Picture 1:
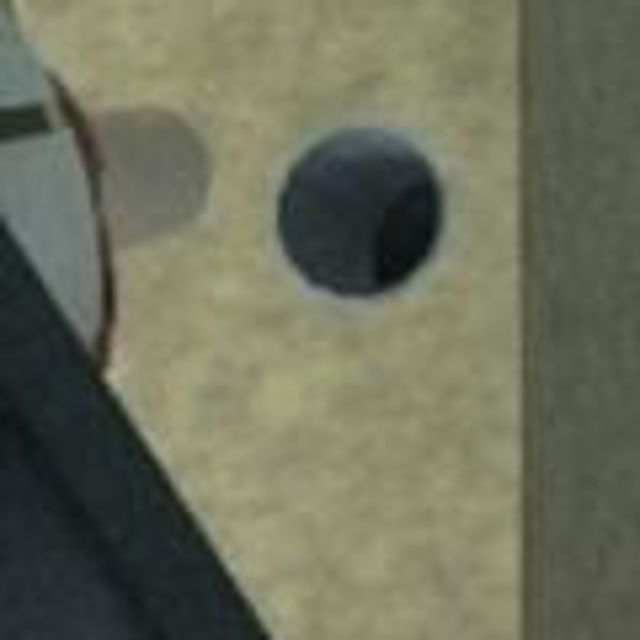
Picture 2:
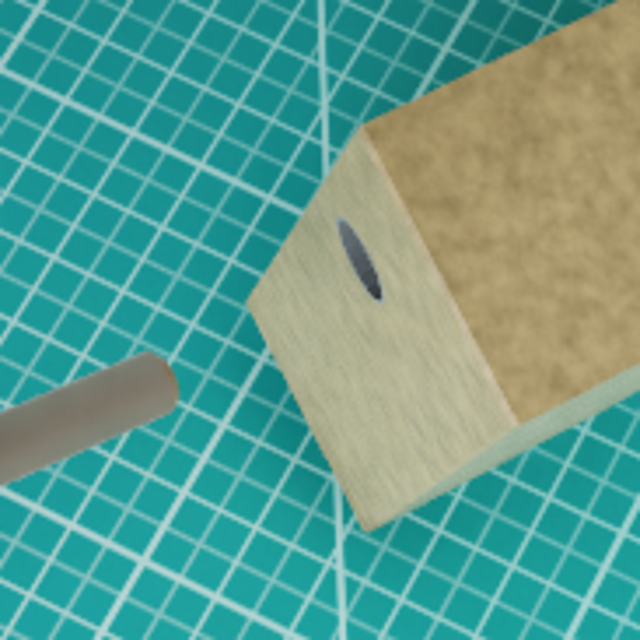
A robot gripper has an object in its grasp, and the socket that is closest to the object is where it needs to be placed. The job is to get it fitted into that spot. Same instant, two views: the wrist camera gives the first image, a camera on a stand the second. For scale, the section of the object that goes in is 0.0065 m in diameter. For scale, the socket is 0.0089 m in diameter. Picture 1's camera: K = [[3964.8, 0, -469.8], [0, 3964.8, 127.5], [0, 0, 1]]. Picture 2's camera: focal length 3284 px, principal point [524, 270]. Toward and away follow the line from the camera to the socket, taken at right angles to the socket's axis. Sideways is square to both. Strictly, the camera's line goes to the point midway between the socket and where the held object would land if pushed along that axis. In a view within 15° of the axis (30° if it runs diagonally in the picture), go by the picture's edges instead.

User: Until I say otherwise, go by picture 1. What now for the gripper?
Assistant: Swing the object's tail end 12° toward the top of the picture and 8° away from the viewer, pivoting on its leading end. Move the object 2.3 mm toward the top of the picture and 1.2 mm toward the viewer. Then push it straight in.
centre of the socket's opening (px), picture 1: [358, 212]
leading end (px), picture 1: [150, 172]
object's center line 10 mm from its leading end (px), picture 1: [74, 189]
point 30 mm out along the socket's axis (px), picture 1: [137, 111]
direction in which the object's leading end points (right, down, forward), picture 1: [0.48, -0.07, 0.88]
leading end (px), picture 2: [165, 378]
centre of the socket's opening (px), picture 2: [360, 260]
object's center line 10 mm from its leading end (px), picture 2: [77, 416]
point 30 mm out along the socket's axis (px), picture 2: [92, 393]
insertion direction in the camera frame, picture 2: [0.86, -0.43, 0.26]
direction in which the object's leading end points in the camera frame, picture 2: [0.81, -0.35, 0.48]
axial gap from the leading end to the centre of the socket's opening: 23.2 mm
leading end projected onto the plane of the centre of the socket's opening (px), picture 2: [372, 275]
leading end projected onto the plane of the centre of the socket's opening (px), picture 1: [319, 244]
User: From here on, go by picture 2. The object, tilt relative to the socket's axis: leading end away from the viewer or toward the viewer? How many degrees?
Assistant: away, 14°
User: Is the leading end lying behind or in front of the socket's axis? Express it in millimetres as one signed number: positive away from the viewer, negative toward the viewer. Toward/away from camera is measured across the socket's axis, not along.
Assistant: -1.8
